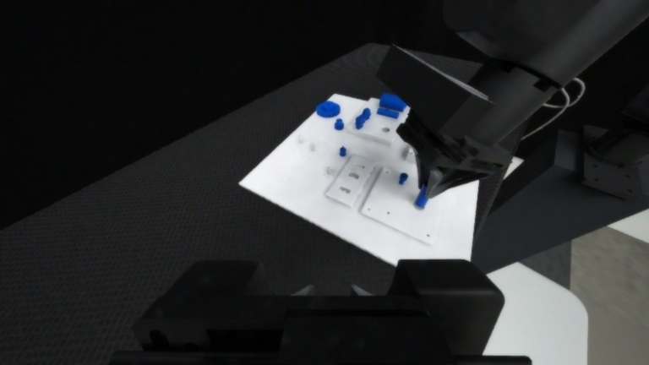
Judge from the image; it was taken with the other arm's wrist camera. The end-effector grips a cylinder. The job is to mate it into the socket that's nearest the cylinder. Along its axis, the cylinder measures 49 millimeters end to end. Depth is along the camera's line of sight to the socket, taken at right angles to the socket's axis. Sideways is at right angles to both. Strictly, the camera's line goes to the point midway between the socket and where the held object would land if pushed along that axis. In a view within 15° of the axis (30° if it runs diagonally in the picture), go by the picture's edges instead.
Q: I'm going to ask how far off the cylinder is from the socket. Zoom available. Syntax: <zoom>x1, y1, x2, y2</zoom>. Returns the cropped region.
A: <zoom>360, 150, 460, 250</zoom>
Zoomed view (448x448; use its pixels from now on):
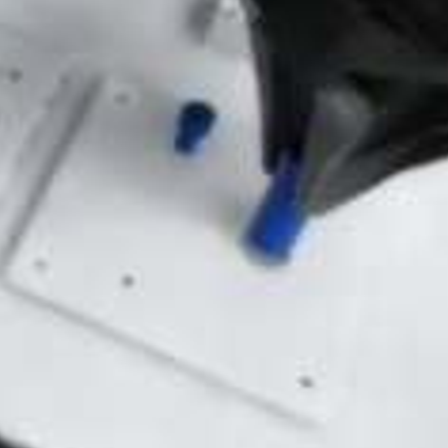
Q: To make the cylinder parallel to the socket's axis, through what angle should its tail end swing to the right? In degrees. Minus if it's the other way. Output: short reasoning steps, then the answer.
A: Bottom at x=270, y=237
20 mm back along its center line: x=287, y=205
If it were straight, that would be at x=291, y=205
The difference has a component of 3.0 px to the left
At about 3.35 px/mm, that's 3.0 / 3.35 = 0.9 mm
Its tail end leans asin(0.9 / 20) = 3° that way, so its bottom points to the right
Answer: 3
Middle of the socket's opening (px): x=265, y=246
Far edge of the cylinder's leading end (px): x=280, y=222
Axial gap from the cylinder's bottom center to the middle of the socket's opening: 5.0 mm
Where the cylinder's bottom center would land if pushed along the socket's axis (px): x=265, y=245
